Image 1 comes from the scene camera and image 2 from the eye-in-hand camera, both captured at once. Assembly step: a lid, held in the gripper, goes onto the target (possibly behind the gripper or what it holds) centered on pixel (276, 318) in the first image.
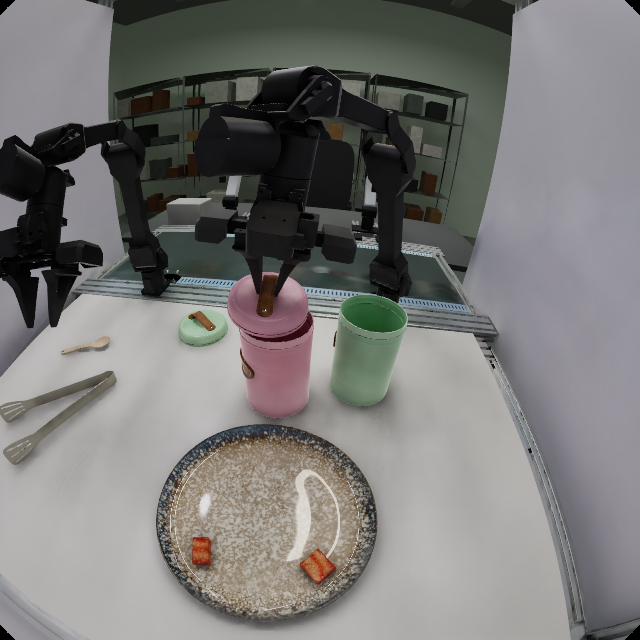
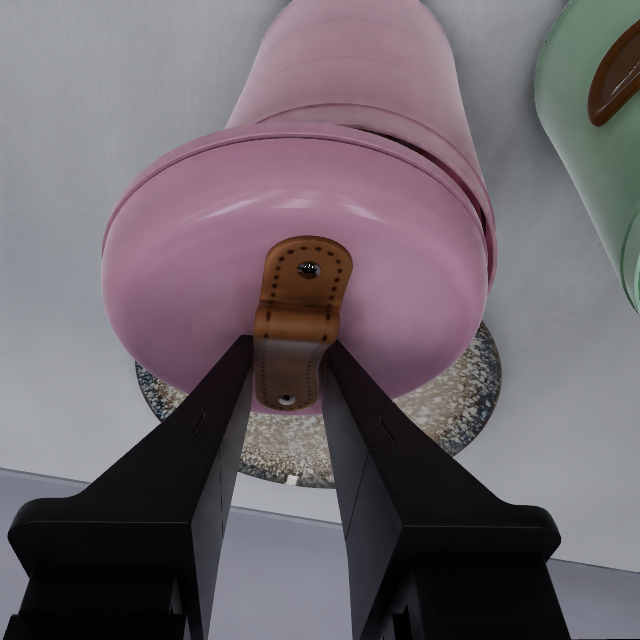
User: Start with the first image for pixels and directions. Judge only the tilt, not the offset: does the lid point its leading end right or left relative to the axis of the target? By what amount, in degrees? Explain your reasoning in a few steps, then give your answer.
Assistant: Leading end at [267, 306]
30 mm back along its center line: [269, 290]
If it were straight, that would be at [267, 287]
The difference has a component of 1.9 px right
At about 0.76 px/mm, that's 1.9 / 0.76 = 2.5 mm
Its rear end leans asin(2.5 / 30) = 5° that way, so its leading end points left
Answer: left, 5°

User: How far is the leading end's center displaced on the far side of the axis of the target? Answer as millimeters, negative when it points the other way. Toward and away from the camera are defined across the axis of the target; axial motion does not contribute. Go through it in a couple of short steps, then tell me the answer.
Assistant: The first image: leading end at [267, 306], target at [276, 318]
The second image: leading end at [297, 279], target at [337, 272]
Let g be the gap along the axis, d the offset away from the first image's camera, and s the offset to the right in the first image
s ≈ -11.4 mm
In the first image it looks 16.9 mm out along the axis: 0.82 g + 0.58 d + 0.01 s = 16.9
In the second image it looks 3.1 mm out along the axis: 0.62 g - 0.78 d - 0.06 s = 3.1
Solving: g = 14.7 mm, d = 8.6 mm
Answer: 8.6

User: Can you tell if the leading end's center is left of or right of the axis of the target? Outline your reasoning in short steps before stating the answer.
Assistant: Leading end at [267, 306], target at [276, 318]
Gap along the axis ≈ 14.7 mm
Pushed straight on, it lands at [268, 315]
Its miss has a component of 8.1 px left
Scale that way ≈ 0.72 px/mm
Offset = 8.1 / 0.72 = 11.2 mm
Answer: left

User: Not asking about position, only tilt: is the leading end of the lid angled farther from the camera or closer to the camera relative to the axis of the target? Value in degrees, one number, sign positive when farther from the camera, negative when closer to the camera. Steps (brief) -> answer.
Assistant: If it were straight, the lid would be seen about 57° from end-on
It's seen about 46° from end-on
Its rear end leans 57 - 46 = 11° closer to the camera, so its leading end points farther from the camera
Answer: 11
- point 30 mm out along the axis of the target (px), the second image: [331, 335]
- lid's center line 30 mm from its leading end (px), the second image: [295, 363]
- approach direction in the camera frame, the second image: [0.08, -0.68, 0.73]
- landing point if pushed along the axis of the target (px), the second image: [301, 251]

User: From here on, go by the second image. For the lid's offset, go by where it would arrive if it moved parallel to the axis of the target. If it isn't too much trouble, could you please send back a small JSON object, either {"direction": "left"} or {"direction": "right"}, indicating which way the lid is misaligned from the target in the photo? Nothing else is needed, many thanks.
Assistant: {"direction": "left"}

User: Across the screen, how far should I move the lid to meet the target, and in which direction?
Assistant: 12.4 mm to the right
